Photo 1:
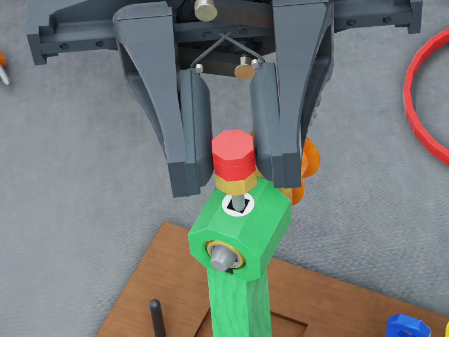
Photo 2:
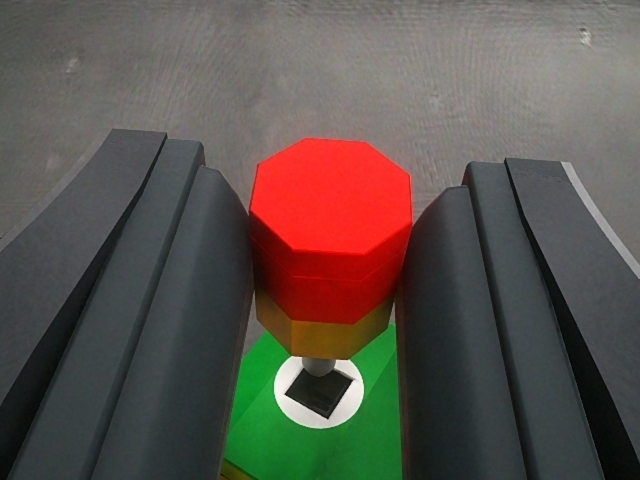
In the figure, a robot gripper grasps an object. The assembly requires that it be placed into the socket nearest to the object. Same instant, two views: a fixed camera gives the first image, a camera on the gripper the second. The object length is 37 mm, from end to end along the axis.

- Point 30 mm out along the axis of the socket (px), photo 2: (328, 242)

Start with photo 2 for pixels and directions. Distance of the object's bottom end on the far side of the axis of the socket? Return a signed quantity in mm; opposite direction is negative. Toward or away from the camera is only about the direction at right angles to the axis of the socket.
3.0

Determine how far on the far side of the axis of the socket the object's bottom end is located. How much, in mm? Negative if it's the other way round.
3.0
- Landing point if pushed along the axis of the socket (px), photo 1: (239, 209)
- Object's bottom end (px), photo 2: (318, 366)
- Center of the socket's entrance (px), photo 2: (319, 386)
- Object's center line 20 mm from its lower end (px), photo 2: (324, 288)
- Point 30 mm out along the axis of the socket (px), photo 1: (233, 156)
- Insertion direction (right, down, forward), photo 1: [0.06, 0.63, 0.78]

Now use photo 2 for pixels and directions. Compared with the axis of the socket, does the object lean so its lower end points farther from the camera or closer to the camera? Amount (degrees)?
4.7 deg farther
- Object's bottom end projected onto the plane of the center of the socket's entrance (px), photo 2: (318, 368)
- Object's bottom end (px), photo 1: (239, 208)

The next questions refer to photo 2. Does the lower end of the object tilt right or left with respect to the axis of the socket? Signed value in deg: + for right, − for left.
-0.6
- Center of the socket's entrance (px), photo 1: (238, 203)
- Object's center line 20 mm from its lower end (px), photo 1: (235, 174)
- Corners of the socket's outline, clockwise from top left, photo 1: (234, 195), (248, 200), (242, 212), (227, 207)
